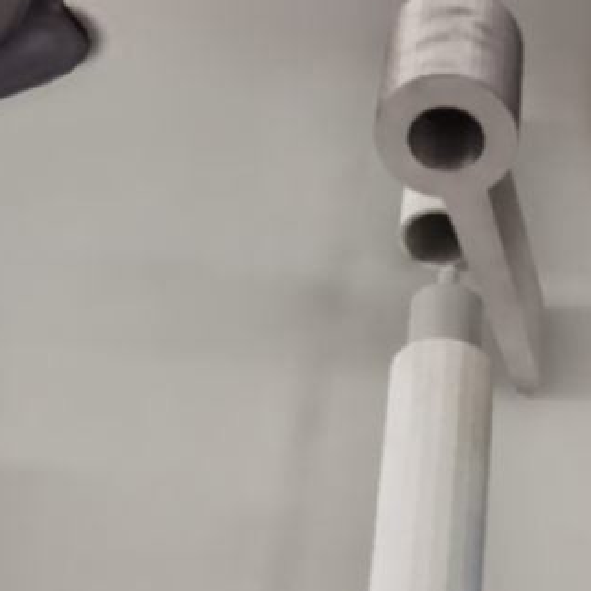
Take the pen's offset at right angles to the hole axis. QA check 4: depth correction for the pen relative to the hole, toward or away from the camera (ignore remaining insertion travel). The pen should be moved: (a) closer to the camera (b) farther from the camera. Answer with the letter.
a
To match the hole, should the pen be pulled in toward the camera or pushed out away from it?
Pulled in
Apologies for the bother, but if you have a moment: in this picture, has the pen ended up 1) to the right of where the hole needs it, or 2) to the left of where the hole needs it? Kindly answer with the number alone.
1
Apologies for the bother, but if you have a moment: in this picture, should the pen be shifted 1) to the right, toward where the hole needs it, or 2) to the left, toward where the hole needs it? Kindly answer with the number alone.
2
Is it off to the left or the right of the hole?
right
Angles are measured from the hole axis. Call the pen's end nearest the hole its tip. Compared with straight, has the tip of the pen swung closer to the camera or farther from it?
closer
